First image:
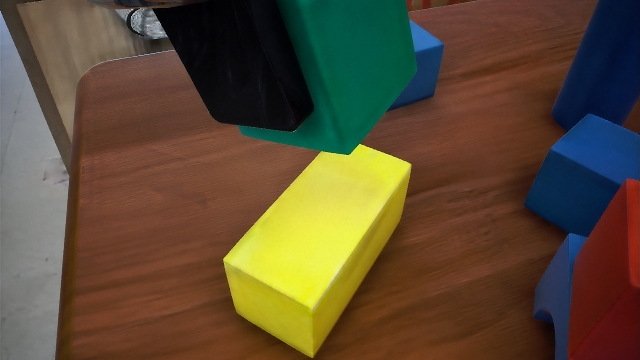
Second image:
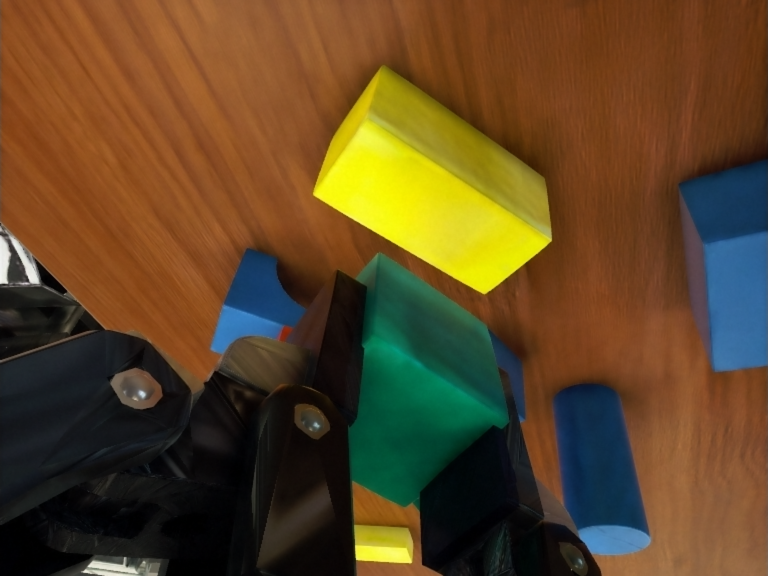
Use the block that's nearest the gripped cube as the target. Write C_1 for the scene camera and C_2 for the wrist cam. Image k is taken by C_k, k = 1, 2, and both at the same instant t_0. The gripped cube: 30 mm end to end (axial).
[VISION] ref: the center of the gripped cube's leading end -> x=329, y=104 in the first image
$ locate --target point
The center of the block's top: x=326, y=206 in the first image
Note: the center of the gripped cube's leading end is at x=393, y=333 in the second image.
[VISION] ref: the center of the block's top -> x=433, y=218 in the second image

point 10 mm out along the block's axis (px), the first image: x=326, y=181
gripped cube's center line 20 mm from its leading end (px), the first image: x=300, y=16
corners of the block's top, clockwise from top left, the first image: x=336, y=134, x=413, y=163, x=312, y=310, x=220, y=258
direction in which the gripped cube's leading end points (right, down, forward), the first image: [0.29, 0.73, 0.62]
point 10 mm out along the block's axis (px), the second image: x=431, y=243
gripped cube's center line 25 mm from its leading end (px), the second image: x=391, y=412
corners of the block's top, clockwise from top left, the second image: x=366, y=118, x=554, y=241, x=484, y=296, x=310, y=196
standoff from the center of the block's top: 40.0 mm
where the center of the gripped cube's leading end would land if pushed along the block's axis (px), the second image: x=408, y=217
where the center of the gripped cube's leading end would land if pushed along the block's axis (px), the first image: x=328, y=223
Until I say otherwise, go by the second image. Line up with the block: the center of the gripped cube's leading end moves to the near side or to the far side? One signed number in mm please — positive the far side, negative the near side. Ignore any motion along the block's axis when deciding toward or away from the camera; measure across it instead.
-0.4
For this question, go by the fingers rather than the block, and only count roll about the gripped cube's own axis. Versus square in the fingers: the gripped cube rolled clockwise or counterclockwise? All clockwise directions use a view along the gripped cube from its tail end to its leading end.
clockwise
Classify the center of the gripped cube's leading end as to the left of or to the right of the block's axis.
left
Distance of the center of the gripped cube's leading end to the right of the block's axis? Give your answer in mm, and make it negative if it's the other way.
-6.6
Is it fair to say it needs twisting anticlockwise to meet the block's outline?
Yes
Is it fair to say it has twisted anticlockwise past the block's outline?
No
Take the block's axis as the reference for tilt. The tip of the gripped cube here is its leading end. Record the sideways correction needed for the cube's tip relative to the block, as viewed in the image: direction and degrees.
Right, 4°
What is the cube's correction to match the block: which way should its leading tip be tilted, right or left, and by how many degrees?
Right, 4 degrees
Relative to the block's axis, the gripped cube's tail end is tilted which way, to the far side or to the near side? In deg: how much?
near side, 17°
